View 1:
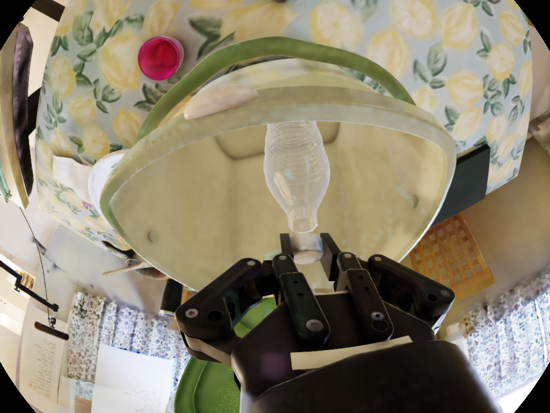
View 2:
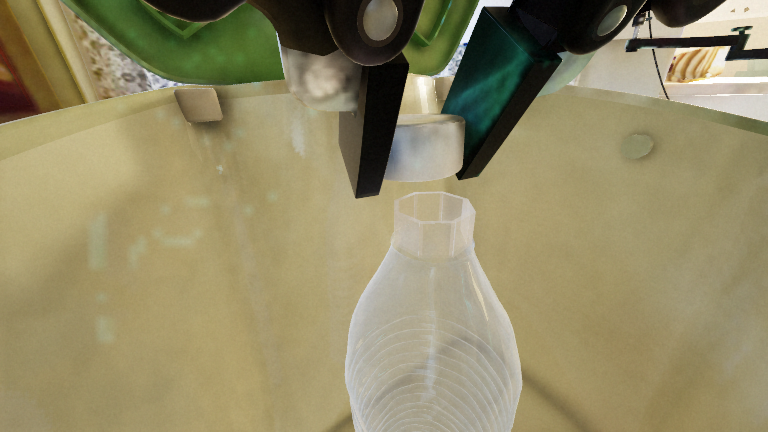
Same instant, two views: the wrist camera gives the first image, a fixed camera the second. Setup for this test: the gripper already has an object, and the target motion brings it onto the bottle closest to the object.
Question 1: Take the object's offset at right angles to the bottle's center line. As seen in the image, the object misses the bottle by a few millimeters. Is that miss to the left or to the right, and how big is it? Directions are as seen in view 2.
To the left, 6.0 mm

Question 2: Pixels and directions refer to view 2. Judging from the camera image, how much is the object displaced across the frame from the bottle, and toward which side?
6.0 mm toward the left

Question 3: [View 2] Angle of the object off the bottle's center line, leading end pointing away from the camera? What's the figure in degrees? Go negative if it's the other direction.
0

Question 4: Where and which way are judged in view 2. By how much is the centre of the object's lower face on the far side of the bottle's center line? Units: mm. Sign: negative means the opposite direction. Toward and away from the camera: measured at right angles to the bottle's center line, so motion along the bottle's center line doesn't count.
+8.1

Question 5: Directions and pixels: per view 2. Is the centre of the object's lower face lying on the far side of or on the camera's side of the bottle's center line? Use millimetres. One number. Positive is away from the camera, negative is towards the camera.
+8.1
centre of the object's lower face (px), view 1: (304, 241)
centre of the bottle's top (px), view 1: (303, 225)
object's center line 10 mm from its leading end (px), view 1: (305, 252)
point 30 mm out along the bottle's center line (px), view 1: (306, 260)
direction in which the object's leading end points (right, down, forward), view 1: [-0.01, -0.78, 0.62]
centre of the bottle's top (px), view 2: (432, 205)
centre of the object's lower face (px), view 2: (412, 168)
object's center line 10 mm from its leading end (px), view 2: (412, 133)
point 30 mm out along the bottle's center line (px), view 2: (437, 87)
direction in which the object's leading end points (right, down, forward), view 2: [0.05, 0.90, 0.43]
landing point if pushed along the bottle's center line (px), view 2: (412, 194)
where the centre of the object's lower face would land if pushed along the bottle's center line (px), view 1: (303, 232)
